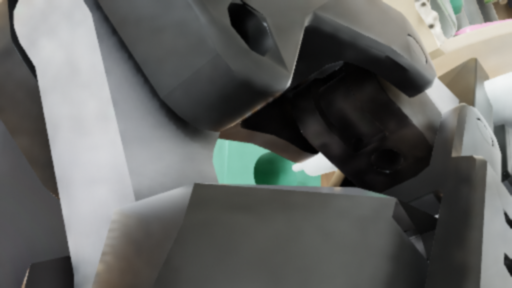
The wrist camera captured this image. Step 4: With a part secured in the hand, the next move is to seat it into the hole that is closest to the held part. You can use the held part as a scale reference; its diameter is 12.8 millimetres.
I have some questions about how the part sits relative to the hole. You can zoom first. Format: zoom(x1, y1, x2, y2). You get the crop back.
zoom(230, 120, 330, 220)
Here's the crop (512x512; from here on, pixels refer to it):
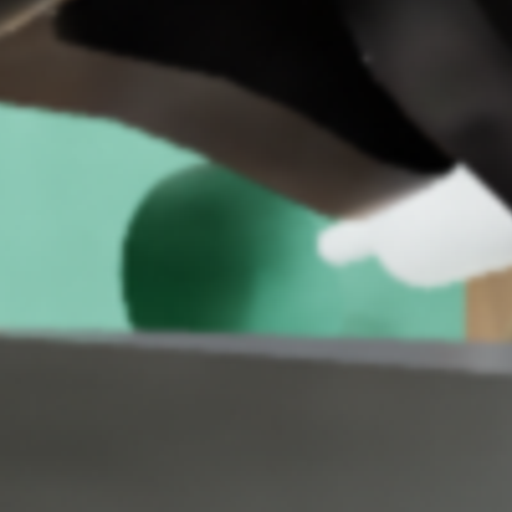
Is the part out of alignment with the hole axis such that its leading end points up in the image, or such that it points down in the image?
Up
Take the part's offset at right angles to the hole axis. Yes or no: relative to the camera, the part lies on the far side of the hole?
Yes
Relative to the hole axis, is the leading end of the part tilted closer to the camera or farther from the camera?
Farther
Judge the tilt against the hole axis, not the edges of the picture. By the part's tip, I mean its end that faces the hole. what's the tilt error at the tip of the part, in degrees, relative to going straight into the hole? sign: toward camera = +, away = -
-3°
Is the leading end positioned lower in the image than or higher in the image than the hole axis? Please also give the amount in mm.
0.0 mm
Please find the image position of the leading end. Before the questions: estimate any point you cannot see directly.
(326,248)
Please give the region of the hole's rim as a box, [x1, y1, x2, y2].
[120, 163, 342, 419]
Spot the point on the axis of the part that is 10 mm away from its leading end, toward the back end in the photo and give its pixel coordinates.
(419,220)
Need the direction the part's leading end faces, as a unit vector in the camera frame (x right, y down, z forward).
[-0.51, 0.21, 0.83]
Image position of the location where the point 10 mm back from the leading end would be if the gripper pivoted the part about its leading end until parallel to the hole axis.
(420,207)
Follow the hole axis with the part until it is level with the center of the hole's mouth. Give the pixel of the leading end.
(278,269)
